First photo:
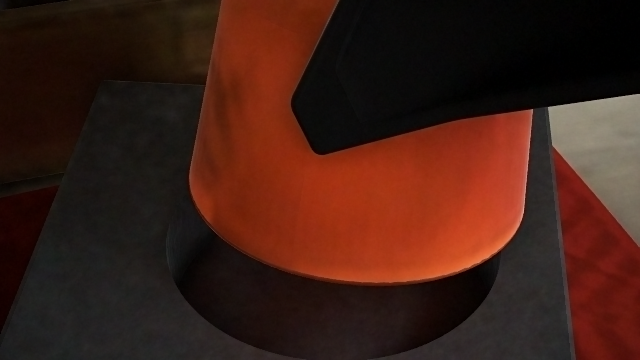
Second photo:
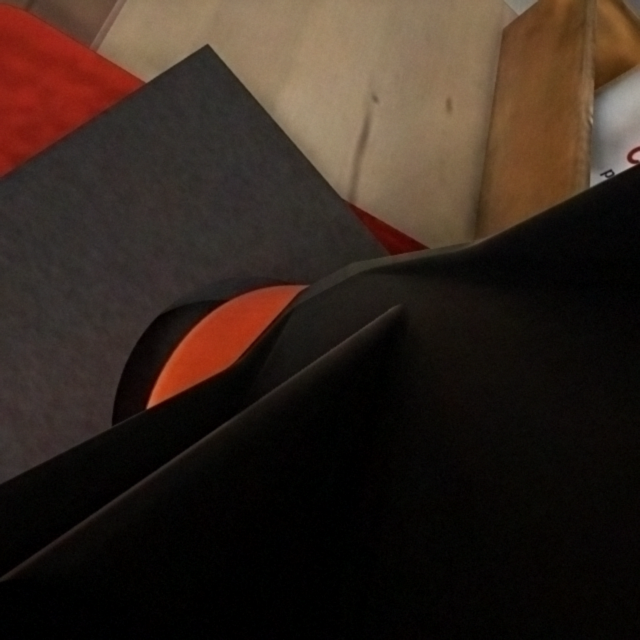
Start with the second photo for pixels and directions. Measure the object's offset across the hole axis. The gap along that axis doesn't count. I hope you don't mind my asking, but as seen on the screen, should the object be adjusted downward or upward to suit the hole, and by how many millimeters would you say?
Upward, 6.7 mm
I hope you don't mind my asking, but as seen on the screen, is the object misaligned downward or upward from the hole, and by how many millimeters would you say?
Downward, 6.7 mm
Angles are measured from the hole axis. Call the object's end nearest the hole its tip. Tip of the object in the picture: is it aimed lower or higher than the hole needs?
higher
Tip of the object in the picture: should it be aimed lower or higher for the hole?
lower
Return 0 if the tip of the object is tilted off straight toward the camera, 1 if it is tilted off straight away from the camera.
0
